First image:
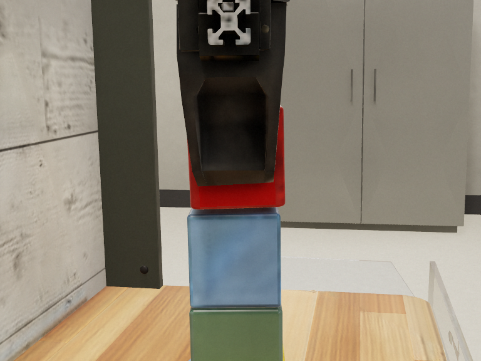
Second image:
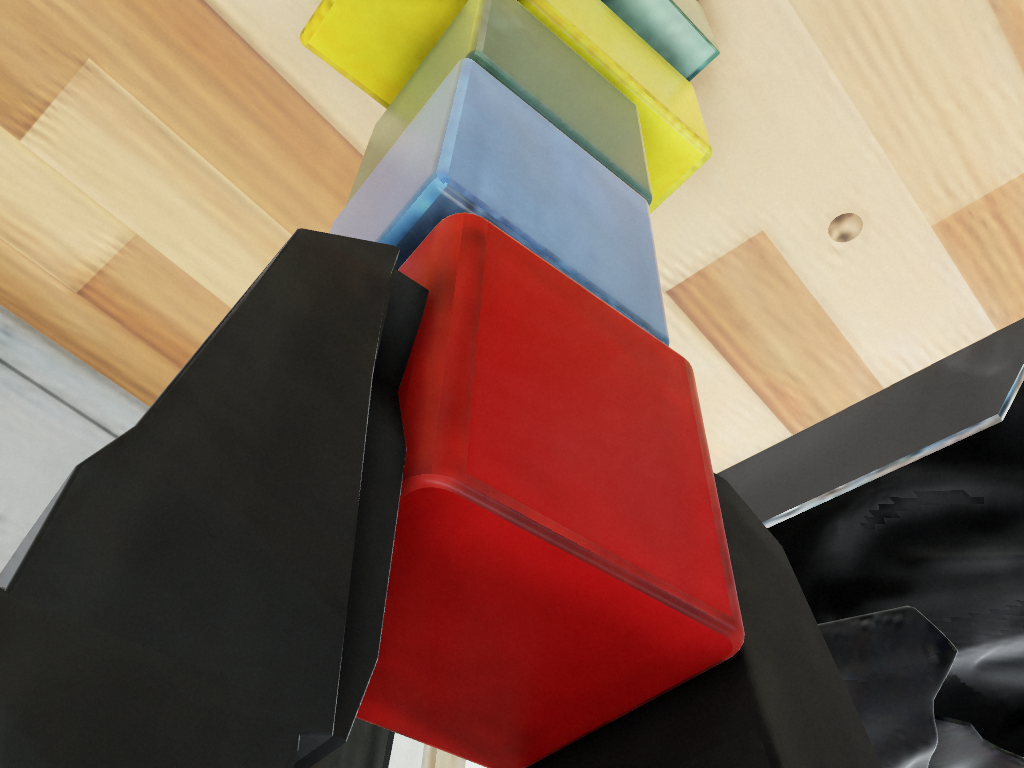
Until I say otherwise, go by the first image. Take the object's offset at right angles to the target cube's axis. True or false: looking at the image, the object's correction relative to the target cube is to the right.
False

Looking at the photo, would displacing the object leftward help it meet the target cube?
Yes

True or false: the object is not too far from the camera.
True

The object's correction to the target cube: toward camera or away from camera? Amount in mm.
Away from camera, 2.3 mm.

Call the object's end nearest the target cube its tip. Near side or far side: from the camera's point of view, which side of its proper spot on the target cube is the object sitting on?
Near side
